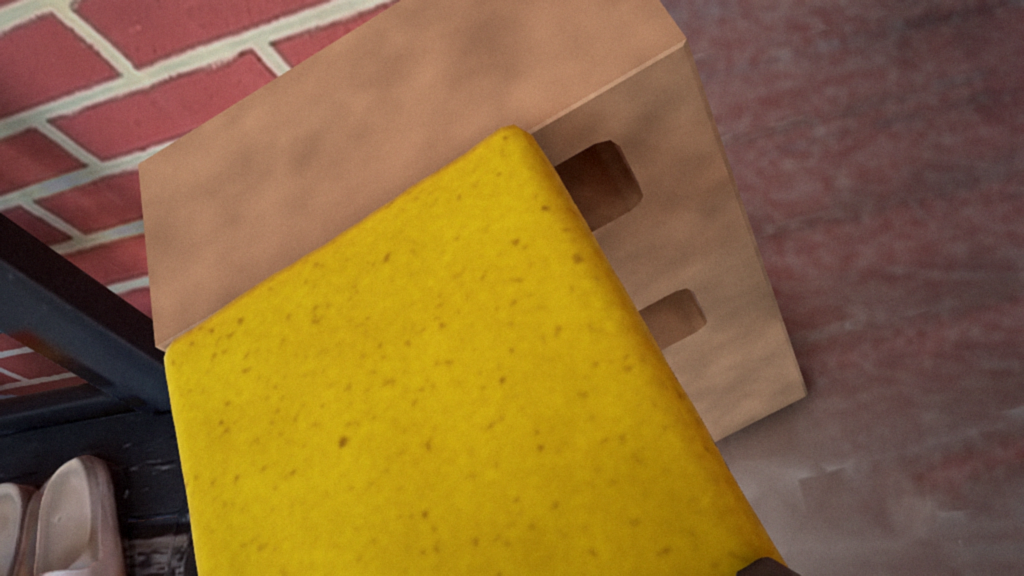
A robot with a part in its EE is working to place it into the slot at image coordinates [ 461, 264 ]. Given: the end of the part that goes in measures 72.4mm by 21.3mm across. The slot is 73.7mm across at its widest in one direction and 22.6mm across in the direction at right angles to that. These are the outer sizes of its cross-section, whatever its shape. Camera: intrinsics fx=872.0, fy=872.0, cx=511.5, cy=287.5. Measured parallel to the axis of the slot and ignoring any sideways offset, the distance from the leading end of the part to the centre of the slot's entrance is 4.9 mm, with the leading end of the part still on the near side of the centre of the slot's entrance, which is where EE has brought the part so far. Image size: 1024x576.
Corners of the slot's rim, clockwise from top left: (268, 329), (613, 133), (647, 201), (334, 374)
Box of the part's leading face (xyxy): [159, 112, 555, 381]
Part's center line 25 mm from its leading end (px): (403, 373)
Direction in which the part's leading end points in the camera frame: [-0.36, -0.73, 0.58]
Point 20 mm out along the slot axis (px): (492, 347)
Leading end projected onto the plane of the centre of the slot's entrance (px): (355, 238)
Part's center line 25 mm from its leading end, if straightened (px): (395, 377)
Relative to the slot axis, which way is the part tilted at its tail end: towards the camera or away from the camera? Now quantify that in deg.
0 degrees
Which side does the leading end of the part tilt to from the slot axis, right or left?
Left
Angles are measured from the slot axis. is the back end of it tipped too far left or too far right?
right
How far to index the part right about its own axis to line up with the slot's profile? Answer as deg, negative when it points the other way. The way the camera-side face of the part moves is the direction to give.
1
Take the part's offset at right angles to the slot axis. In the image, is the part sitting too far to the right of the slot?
No
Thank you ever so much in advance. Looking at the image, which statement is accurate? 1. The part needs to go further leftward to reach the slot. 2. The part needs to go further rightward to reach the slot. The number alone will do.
2
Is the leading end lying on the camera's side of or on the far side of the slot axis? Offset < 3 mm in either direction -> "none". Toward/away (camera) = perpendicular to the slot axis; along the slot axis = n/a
Camera's side
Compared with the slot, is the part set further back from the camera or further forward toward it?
Further forward
